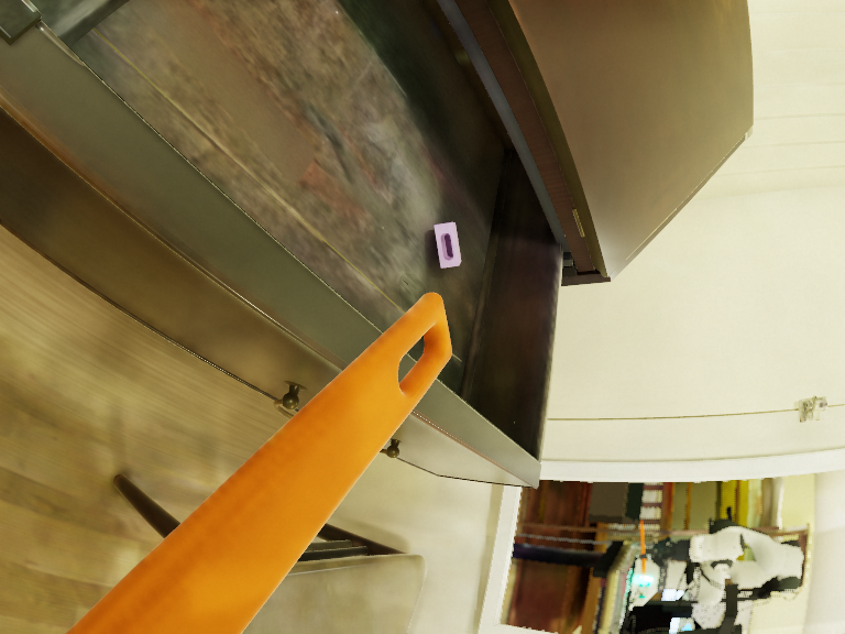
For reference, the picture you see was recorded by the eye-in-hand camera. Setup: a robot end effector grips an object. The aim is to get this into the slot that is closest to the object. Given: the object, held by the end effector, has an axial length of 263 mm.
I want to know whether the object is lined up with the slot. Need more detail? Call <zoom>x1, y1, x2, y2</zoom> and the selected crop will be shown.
<zoom>230, 210, 550, 530</zoom>
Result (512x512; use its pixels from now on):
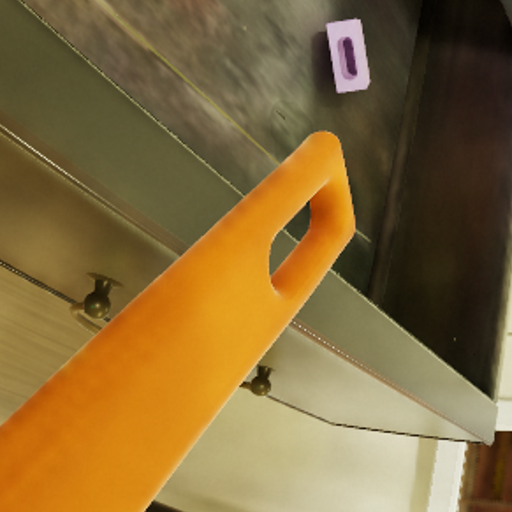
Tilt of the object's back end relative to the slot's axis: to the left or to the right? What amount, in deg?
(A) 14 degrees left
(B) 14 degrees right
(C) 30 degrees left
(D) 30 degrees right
A
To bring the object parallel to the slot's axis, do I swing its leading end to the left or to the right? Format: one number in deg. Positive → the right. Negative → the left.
-14
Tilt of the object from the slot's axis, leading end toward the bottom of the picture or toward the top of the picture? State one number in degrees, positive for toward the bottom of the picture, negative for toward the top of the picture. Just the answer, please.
-11
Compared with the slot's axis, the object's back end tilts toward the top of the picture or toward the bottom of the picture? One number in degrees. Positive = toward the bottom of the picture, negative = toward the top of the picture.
+11
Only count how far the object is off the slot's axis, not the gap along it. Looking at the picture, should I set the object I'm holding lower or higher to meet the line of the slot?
higher
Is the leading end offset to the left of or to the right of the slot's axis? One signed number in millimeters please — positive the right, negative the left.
+13.7
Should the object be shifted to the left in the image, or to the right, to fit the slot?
It should be shifted to the left.
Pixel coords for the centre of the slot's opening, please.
x=347, y=58
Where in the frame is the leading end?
x=335, y=182
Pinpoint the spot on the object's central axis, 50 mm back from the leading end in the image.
x=203, y=340
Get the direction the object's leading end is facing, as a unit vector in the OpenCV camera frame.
[0.36, -0.38, 0.85]
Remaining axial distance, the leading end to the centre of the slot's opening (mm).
Hard to tell from nearly end-on: about 211 to 246 mm. A look from the side would help.
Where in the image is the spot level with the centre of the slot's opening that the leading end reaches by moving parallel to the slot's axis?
x=374, y=85
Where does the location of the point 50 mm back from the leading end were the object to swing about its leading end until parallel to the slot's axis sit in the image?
x=297, y=279
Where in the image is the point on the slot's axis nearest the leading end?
x=261, y=108
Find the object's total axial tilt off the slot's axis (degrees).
18 degrees
